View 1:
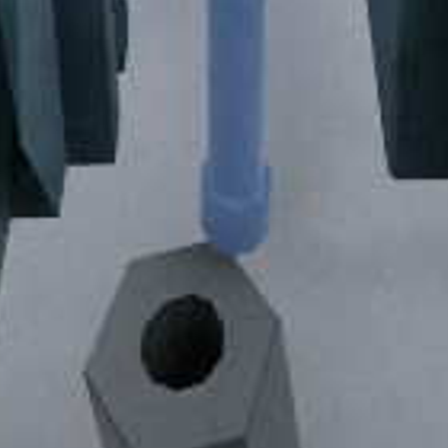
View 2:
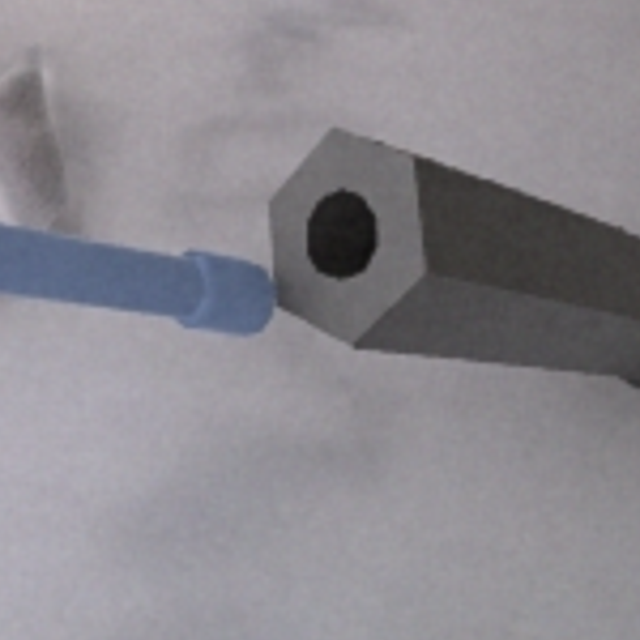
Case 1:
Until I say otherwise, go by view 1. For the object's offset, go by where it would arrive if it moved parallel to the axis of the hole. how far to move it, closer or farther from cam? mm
closer, 8.0 mm
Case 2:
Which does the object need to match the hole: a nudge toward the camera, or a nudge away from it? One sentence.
It needs a nudge toward the camera.
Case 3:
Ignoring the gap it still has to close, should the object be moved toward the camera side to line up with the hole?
Yes
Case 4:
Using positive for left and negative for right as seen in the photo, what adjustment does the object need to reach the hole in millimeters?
+7.4 mm
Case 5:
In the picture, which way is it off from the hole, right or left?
right
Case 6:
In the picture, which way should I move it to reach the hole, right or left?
left
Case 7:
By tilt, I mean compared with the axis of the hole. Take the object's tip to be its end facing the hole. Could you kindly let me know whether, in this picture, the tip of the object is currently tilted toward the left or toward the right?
The tip is tilted toward the left.
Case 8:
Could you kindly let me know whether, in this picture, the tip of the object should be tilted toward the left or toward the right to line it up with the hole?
The tip should be tilted toward the right.
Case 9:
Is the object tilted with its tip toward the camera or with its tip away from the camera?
It's tilted 2° with its tip away from the camera.
